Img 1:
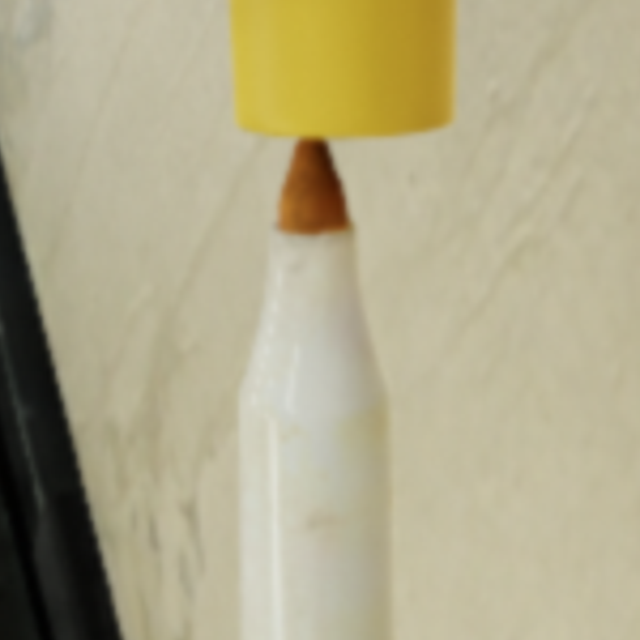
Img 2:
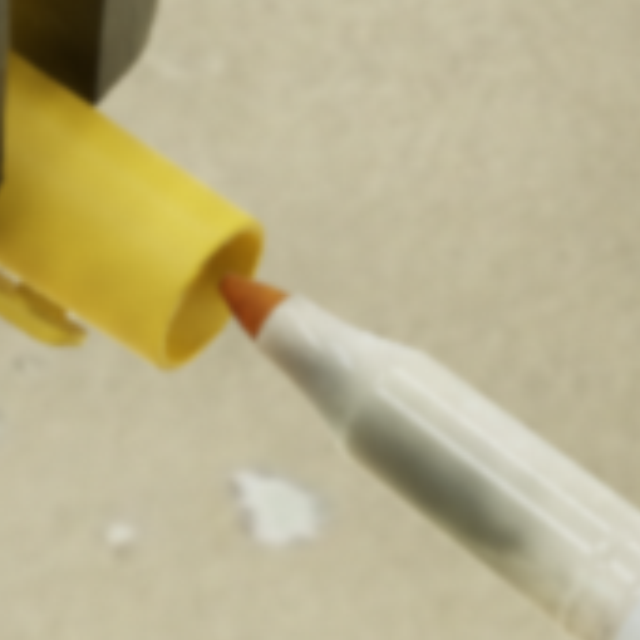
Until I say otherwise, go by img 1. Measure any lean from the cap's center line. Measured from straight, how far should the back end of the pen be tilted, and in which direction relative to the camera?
4°, toward the camera
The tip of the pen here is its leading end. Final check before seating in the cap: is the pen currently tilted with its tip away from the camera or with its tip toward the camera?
It is tilted with its tip 4° toward the camera.
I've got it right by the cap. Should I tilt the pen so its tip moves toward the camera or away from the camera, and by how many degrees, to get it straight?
Tip away from the camera, 4°
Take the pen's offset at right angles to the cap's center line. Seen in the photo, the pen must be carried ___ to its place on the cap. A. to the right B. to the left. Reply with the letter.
A
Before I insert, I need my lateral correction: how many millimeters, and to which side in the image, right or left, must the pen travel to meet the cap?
2 mm, right
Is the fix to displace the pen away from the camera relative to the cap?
Yes
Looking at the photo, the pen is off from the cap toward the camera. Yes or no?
Yes
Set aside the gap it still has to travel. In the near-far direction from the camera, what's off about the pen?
It's too near the camera.
